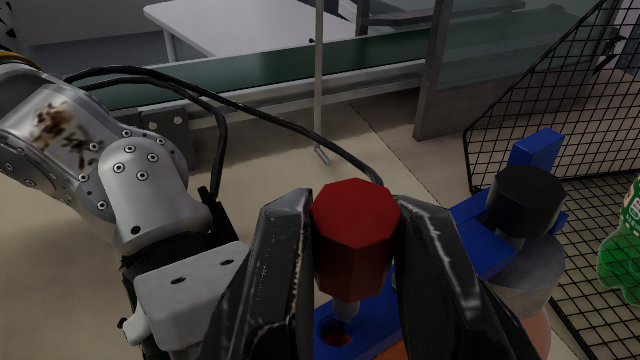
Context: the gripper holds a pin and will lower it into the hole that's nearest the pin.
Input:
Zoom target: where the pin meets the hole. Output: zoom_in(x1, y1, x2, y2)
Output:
zoom_in(260, 190, 430, 360)
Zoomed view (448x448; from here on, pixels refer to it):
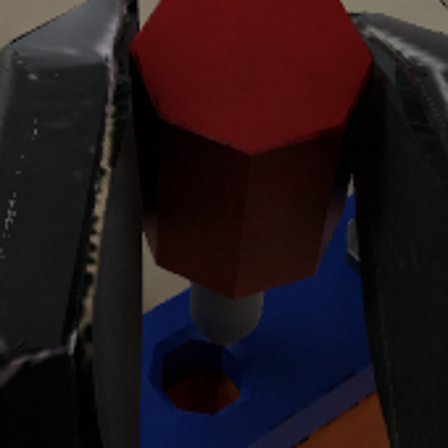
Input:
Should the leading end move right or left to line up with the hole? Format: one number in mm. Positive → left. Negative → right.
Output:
2
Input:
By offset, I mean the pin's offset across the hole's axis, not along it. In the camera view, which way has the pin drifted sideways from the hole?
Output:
To the right
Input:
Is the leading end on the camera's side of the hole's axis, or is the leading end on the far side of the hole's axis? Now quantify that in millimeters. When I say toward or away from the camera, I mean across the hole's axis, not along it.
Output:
Far side, 2 mm
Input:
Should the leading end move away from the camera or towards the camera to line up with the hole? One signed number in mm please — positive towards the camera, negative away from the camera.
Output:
2
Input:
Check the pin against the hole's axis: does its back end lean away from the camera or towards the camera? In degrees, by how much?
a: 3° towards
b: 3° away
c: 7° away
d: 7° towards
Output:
d
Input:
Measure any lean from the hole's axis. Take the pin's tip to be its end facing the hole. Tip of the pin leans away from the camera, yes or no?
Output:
Yes
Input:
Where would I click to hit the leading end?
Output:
[223, 327]
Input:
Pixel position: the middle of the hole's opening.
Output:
[201, 370]
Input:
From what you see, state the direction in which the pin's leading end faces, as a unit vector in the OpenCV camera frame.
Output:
[-0.01, 0.70, 0.72]
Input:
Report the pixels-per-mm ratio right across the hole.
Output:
10.0
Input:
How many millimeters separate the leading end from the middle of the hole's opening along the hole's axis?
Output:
5 mm
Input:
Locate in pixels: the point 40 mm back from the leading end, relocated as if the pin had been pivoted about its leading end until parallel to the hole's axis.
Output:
[249, 20]
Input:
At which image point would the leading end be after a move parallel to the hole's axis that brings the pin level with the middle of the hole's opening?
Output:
[220, 354]
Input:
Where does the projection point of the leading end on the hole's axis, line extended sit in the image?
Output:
[203, 343]
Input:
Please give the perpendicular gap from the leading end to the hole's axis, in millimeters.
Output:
3 mm
